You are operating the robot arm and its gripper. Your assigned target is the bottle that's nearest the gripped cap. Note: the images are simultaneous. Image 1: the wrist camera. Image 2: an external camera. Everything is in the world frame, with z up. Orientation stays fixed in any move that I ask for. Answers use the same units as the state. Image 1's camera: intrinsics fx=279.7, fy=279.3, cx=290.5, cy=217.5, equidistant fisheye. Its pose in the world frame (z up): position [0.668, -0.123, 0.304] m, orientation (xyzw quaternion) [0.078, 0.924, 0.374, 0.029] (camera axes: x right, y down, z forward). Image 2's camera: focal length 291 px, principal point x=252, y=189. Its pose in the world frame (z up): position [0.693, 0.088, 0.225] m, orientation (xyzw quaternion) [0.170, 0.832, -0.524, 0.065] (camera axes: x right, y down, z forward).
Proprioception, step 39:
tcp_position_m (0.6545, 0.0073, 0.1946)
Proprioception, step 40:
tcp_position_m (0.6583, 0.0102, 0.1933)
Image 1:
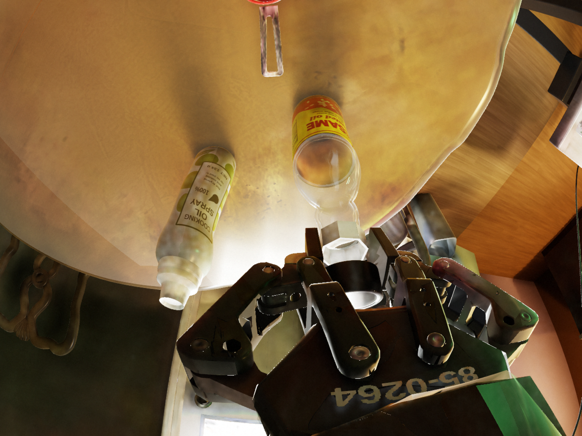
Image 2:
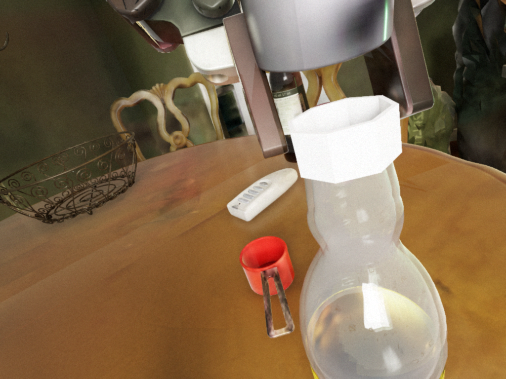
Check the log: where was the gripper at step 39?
(0.6545, 0.0073, 0.1946)

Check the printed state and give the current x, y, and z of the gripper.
(0.6583, 0.0102, 0.1933)
